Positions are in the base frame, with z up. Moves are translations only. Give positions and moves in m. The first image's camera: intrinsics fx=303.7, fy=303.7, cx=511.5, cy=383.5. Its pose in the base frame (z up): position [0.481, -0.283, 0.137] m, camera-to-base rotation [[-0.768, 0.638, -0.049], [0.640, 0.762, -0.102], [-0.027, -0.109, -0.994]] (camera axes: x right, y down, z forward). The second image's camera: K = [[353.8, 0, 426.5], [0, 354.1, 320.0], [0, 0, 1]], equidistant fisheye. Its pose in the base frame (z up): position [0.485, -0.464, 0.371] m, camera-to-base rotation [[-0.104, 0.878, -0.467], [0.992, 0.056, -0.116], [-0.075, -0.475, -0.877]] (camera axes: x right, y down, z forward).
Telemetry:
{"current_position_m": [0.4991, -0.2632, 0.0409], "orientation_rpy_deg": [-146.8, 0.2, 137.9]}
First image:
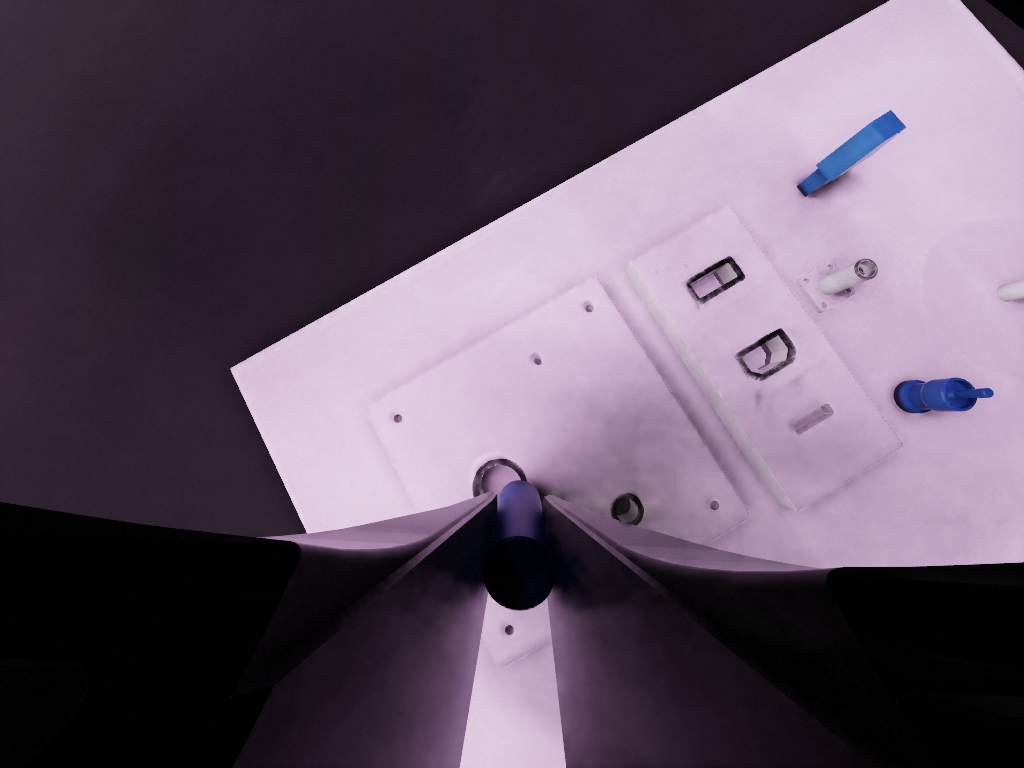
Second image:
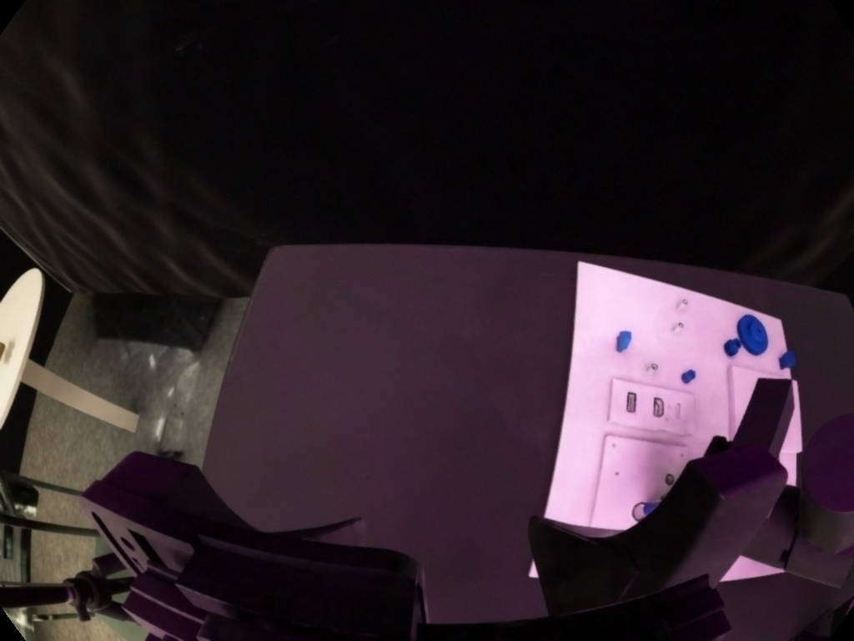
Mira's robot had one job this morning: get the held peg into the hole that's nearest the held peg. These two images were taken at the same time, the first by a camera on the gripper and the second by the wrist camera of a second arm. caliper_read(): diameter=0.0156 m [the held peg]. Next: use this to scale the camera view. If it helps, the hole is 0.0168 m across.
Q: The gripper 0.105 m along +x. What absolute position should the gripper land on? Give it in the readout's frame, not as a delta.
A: [0.6041, -0.2632, 0.0409]

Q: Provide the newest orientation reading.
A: [-146.8, 0.2, 137.9]
